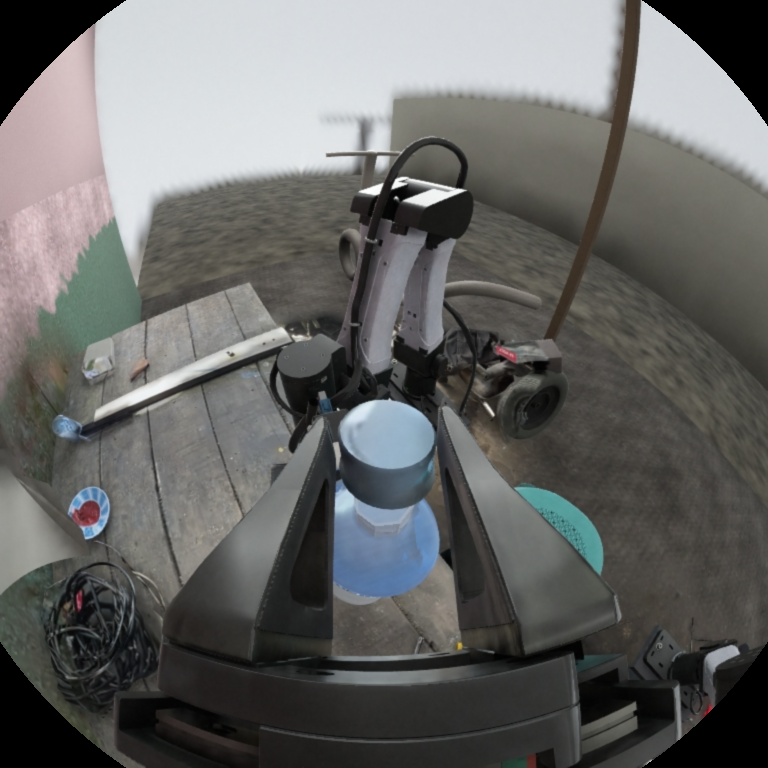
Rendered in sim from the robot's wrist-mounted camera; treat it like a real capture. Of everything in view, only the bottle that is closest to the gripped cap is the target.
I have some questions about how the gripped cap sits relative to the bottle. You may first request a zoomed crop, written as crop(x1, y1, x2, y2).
crop(300, 390, 470, 560)
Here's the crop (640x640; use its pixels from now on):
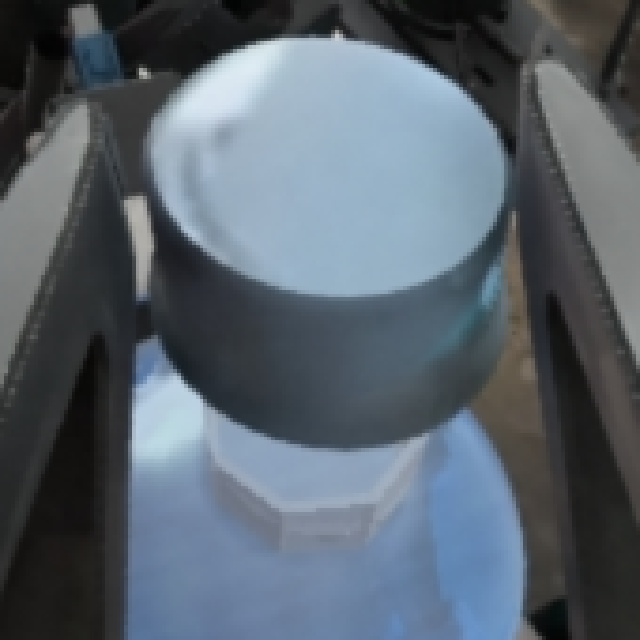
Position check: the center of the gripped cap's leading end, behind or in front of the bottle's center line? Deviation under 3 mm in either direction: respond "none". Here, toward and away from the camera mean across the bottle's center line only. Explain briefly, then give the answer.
Leading end at (328, 296), bottle at (317, 407)
Gap along the axis ≈ 35.5 mm
Pushed straight on, it lands at (309, 439)
Its miss has a component of 33.1 px toward the viewer
Scale that way ≈ 7.48 px/mm
Offset = 33.1 / 7.48 = 4.4 mm
=> In front
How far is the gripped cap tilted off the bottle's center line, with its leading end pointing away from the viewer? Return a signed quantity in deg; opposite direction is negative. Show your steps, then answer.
Leading end at (328, 296)
20 mm back along its center line: (343, 157)
If it were straight, that would be at (344, 175)
The difference has a component of 18.7 px away from the viewer
At about 9.91 px/mm, that's 18.7 / 9.91 = 1.9 mm
Its rear end leans asin(1.9 / 20) = 5° that way, so its leading end points toward the viewer
=> -5
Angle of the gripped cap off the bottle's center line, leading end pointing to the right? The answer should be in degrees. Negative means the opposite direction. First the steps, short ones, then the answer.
Leading end at (328, 296)
20 mm back along its center line: (343, 157)
If it were straight, that would be at (344, 175)
The difference has a component of 2.8 px to the left
At about 12.27 px/mm, that's 2.8 / 12.27 = 0.2 mm
Its rear end leans asin(0.2 / 20) = 1° that way, so its leading end points to the right
=> 1
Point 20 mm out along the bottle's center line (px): (327, 331)
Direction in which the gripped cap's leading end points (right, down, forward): [-0.05, 0.77, 0.64]
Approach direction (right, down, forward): [-0.05, 0.70, 0.71]
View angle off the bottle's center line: 24°
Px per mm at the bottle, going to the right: 8.3
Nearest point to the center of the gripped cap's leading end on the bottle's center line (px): (337, 257)
